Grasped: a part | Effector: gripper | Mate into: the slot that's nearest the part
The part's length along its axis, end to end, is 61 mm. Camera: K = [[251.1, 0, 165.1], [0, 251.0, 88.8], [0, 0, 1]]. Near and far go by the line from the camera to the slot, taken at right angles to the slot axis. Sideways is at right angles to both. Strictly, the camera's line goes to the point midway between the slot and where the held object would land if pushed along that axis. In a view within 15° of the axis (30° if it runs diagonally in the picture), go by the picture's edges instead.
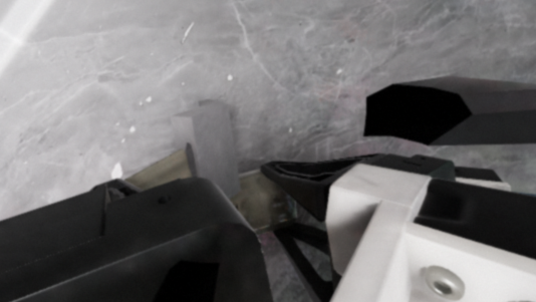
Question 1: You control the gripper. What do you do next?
Swing the part's rear end 3 deg toward the top of the picture and 10 deg to the near side, pivoting on its leading end. Then push it straight in.

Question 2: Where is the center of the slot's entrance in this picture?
[191, 164]

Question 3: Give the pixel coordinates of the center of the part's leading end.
[189, 165]

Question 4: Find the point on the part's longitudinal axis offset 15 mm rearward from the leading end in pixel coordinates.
[170, 177]

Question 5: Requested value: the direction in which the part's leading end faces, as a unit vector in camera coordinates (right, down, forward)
[0.80, -0.30, 0.51]

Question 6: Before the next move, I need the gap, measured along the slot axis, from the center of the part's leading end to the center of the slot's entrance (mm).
1.4

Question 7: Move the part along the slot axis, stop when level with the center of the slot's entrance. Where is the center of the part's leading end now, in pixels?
[191, 164]

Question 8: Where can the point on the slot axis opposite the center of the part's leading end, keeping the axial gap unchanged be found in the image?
[190, 165]

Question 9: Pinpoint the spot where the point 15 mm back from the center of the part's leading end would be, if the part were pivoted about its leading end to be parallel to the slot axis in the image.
[171, 174]
